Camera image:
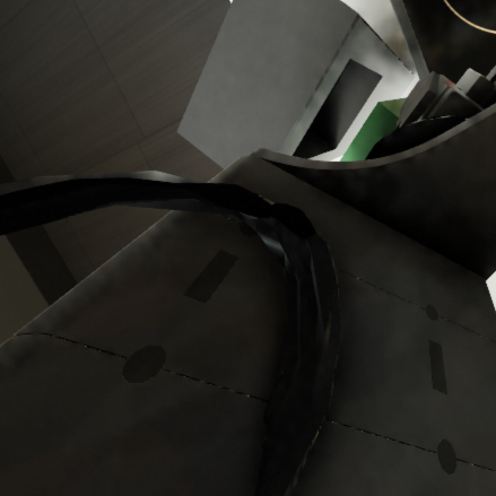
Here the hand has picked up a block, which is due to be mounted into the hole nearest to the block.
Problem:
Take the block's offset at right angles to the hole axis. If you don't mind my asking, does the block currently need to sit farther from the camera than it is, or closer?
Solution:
closer
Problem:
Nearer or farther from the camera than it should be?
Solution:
farther
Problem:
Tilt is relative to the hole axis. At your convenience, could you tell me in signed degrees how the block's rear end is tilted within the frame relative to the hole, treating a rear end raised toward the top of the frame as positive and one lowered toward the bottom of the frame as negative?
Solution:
-2°
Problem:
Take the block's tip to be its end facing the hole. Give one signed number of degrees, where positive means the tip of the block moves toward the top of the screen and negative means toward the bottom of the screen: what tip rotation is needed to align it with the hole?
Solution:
-2
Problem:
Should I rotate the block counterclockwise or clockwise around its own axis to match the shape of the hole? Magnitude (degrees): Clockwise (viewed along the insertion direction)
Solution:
7° clockwise
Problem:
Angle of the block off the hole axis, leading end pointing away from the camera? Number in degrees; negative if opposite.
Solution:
+1
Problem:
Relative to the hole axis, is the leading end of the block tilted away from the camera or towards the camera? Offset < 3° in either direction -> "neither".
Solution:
neither
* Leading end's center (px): (368, 137)
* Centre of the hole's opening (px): (341, 115)
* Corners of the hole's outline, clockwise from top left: (350, 58), (383, 76), (335, 149), (285, 166)
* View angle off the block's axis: 79°
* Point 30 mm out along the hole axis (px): (403, 162)
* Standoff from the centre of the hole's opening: 0.0132 m
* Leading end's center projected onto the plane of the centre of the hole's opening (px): (342, 117)
